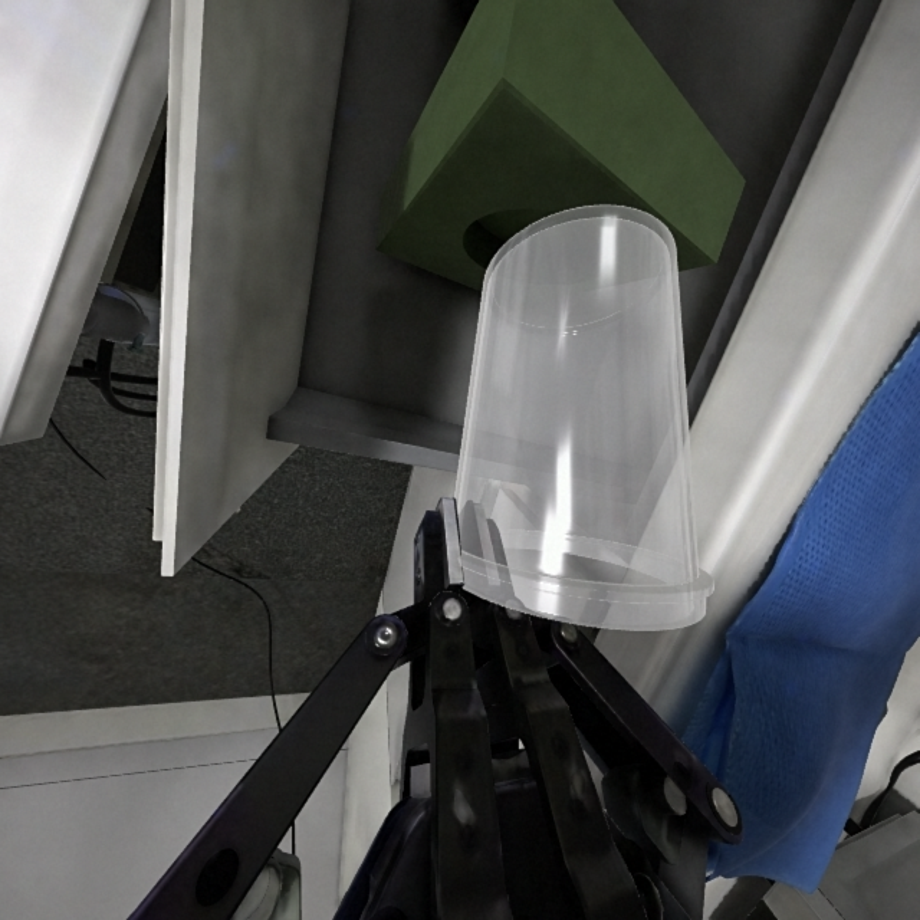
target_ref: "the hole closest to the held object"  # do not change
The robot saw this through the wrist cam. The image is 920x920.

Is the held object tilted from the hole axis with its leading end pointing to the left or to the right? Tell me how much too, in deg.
Left, 9°
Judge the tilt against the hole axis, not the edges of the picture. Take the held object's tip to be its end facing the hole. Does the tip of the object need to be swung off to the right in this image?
Yes.
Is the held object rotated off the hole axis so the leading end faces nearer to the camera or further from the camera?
Further
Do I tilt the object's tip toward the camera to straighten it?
Yes.
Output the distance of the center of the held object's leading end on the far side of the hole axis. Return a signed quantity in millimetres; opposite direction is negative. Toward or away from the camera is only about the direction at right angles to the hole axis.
-34.9
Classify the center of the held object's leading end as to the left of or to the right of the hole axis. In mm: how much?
Right, 19.8 mm
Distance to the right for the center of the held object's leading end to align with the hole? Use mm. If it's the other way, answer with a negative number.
-19.8
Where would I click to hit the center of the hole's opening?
[535, 255]
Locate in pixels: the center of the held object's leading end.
[569, 285]
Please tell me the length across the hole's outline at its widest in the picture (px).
156 px
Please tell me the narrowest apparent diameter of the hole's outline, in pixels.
74 px
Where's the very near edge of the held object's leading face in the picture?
[591, 202]
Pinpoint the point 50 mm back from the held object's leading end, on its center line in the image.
[564, 390]
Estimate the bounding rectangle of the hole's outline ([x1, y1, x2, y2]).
[462, 209, 617, 285]
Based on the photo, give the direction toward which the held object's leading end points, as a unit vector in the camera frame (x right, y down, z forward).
[0.07, -0.99, 0.08]
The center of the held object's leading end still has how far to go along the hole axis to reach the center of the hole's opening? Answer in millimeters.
24.4 mm
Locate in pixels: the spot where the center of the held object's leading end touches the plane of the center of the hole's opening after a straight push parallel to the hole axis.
[584, 224]
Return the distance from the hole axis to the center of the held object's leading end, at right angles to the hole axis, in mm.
40.1 mm
